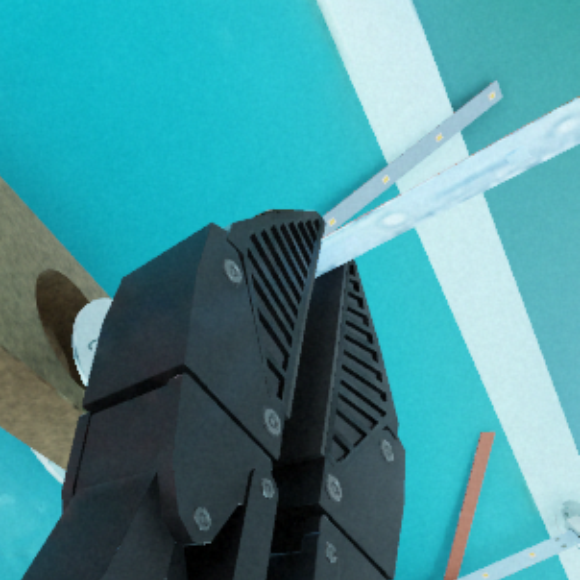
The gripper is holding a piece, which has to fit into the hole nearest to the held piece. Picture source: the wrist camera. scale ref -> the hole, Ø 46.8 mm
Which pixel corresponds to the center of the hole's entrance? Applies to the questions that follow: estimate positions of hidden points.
[78, 332]

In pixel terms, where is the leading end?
[120, 360]

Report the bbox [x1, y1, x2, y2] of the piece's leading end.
[71, 301, 162, 423]

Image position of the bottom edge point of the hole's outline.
[109, 396]

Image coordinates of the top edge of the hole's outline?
[47, 268]

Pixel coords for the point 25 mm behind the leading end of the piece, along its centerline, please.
[180, 331]

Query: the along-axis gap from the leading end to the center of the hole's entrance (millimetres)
9

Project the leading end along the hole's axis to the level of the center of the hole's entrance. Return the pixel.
[96, 371]

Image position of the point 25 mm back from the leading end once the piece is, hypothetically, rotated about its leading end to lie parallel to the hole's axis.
[189, 328]

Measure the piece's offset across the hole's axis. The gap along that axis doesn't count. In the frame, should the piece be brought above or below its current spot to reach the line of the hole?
Above

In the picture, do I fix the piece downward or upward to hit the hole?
Fix it upward in the picture.

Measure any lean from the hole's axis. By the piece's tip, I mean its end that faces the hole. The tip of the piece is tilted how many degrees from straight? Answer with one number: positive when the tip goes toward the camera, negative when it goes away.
-18°
